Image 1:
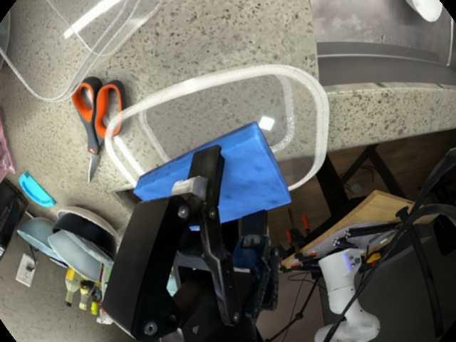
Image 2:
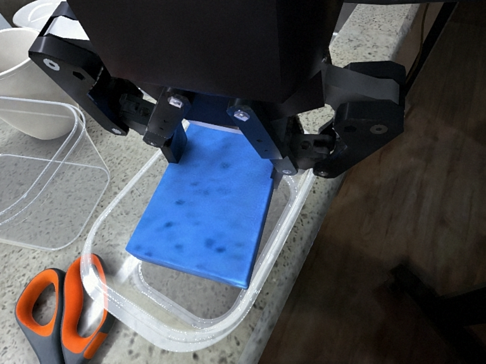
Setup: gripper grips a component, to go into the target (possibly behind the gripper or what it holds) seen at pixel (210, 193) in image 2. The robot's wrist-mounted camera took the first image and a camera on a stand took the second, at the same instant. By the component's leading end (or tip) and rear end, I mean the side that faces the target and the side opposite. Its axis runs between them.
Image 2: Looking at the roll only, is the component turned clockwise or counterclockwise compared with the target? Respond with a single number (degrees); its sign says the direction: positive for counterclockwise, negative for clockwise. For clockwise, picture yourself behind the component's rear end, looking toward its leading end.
14
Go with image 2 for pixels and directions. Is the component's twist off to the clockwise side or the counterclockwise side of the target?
counterclockwise
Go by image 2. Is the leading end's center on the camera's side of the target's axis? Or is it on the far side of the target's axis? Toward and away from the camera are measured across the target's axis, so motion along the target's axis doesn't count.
Camera's side
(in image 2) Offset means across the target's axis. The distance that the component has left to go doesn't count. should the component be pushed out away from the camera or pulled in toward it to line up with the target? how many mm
pushed out away from the camera, 13 mm
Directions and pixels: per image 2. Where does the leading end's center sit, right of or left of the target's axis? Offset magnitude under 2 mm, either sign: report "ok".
Right
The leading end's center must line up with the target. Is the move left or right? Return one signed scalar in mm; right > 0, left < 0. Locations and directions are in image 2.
-5
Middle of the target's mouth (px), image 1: (213, 159)
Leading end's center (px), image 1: (212, 180)
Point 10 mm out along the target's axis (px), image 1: (213, 167)
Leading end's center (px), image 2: (218, 196)
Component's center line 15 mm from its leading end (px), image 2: (215, 185)
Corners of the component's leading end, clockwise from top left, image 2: (198, 131), (284, 146), (248, 291), (136, 259)
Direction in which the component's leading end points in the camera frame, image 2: [0.06, 0.54, 0.84]
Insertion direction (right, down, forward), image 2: [0.06, 0.55, 0.83]
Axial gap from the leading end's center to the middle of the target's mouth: 12 mm
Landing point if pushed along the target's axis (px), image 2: (221, 204)
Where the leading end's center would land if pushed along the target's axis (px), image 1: (213, 170)
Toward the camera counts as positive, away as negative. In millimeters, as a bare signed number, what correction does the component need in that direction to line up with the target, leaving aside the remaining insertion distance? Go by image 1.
14
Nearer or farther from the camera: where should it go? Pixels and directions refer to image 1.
nearer
